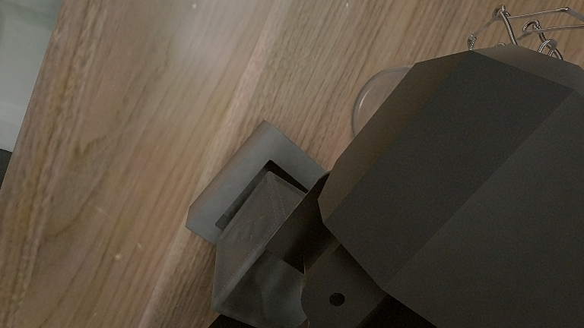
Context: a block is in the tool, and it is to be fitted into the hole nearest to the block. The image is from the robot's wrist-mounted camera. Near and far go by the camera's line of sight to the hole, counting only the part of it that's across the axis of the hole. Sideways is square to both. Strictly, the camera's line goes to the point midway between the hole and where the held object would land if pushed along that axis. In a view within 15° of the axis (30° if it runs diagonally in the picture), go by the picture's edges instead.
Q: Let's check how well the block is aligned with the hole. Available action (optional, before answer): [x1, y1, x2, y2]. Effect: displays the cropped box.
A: [180, 110, 390, 320]
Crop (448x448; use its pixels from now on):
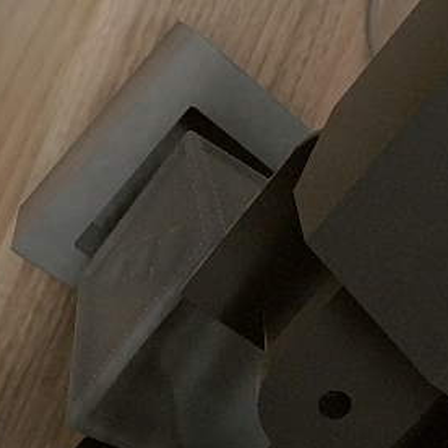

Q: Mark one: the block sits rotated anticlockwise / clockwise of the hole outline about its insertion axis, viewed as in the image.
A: anticlockwise

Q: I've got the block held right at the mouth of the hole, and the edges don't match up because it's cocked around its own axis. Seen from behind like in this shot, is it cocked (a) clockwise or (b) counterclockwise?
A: b

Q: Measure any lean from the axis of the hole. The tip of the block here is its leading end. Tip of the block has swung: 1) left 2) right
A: 2

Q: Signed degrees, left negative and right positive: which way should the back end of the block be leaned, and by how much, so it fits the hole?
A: +7°

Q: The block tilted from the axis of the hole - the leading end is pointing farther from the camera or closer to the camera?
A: closer

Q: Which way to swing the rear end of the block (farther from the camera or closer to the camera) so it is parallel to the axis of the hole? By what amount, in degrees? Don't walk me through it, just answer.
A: 4 degrees closer

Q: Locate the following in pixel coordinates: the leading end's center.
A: (209,245)

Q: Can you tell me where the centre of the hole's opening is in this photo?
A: (200,225)

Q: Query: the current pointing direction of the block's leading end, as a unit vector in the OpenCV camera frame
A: [-0.18, -0.35, 0.92]

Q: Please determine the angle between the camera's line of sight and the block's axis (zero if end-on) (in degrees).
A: 34

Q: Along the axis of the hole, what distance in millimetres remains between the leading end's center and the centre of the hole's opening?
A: 13 mm

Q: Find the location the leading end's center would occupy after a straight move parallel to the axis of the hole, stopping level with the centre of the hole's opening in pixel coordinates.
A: (200,227)

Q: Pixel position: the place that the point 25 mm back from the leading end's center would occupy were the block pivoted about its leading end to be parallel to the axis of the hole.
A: (230,287)
